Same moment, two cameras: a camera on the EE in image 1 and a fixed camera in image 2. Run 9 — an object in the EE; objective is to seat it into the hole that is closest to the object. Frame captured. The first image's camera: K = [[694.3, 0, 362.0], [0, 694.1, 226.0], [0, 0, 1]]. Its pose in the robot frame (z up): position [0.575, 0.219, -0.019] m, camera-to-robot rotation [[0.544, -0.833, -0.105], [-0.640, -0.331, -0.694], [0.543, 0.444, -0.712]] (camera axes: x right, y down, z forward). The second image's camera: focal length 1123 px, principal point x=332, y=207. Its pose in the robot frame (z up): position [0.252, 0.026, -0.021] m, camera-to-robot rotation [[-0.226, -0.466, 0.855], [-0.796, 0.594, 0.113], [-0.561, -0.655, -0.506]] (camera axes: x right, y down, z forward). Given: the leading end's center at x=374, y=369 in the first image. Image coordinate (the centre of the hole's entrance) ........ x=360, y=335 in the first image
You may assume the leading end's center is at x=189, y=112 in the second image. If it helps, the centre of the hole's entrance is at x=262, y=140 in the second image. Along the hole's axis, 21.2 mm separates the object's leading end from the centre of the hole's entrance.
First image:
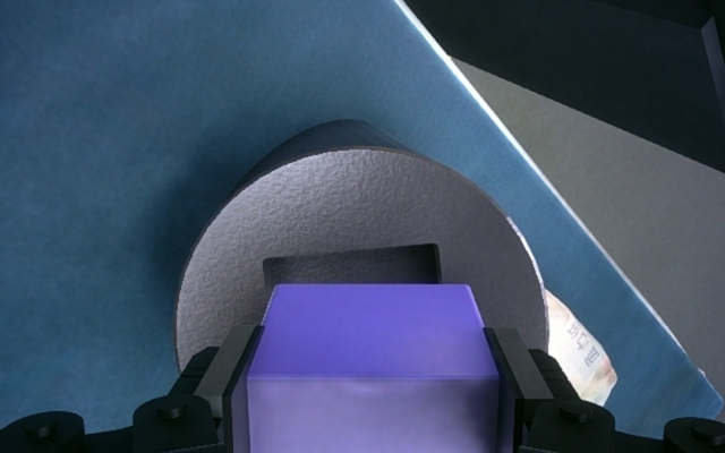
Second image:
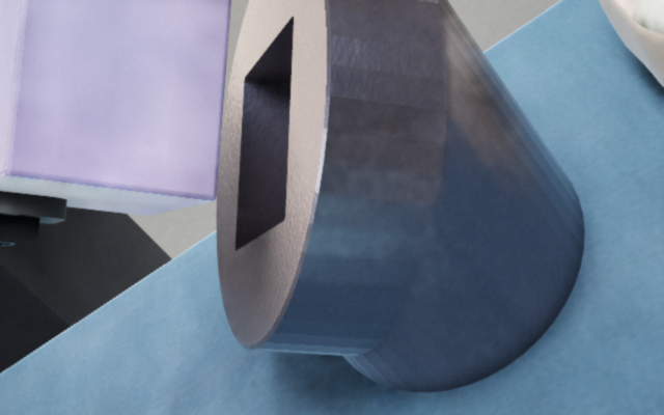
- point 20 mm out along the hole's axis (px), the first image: x=358, y=355
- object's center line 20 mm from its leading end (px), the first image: x=375, y=409
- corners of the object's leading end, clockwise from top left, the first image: x=274, y=282, x=473, y=281, x=467, y=450, x=283, y=451
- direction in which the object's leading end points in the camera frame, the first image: [0.01, -0.28, 0.96]
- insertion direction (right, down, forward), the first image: [0.02, -0.11, 0.99]
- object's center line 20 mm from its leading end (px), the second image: x=115, y=100
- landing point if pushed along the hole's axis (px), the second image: x=267, y=122
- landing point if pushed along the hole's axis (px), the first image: x=374, y=347
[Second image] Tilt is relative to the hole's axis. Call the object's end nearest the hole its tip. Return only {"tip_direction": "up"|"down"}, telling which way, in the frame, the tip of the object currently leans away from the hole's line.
{"tip_direction": "down"}
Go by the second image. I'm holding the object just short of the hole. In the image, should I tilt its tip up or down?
Up
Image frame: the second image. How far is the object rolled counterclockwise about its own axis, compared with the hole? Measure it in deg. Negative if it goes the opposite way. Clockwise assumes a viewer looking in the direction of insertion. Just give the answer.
-5
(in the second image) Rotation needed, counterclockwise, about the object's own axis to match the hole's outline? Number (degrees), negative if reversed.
5
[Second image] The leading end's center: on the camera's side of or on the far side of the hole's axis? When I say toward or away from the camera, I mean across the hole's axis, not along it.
camera's side
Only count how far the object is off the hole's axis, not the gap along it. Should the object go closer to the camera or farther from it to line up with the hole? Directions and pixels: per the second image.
Farther
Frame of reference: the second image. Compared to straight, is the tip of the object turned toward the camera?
No
